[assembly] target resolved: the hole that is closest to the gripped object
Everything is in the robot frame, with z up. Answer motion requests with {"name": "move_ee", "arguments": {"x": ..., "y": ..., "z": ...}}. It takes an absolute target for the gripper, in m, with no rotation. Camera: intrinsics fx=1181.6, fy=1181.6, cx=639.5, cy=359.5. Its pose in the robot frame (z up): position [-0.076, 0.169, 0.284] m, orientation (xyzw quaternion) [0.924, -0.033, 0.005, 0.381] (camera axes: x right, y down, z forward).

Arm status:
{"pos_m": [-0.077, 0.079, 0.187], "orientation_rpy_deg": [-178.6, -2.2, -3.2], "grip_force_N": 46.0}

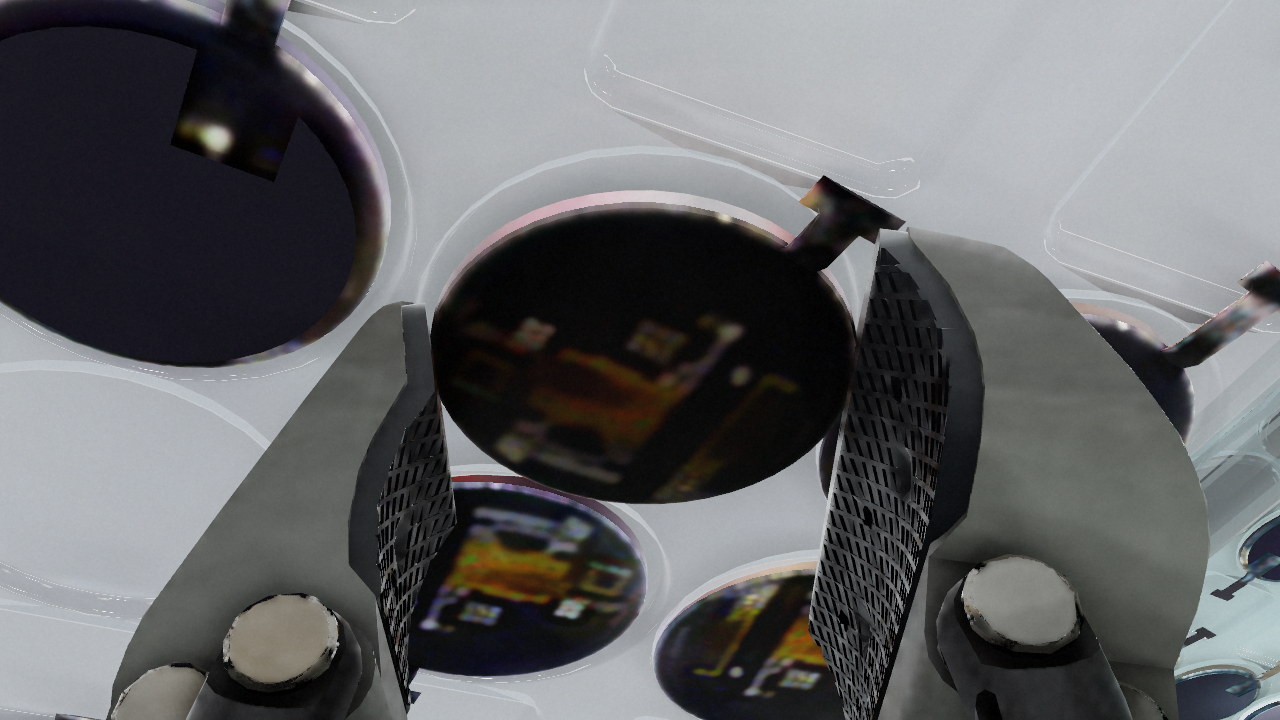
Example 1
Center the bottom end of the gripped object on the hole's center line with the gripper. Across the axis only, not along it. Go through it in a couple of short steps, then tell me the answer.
Now at [-0.077, 0.079, 0.187]
Move by [0.000, 0.001, 0.000]
x: -0.077 + 0.000 = -0.077
y: 0.079 + 0.001 = 0.080
z: 0.187 + 0.000 = 0.187
=> {"name": "move_ee", "arguments": {"x": -0.077, "y": 0.080, "z": 0.187}}
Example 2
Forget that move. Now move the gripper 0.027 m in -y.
{"name": "move_ee", "arguments": {"x": -0.077, "y": 0.052, "z": 0.187}}
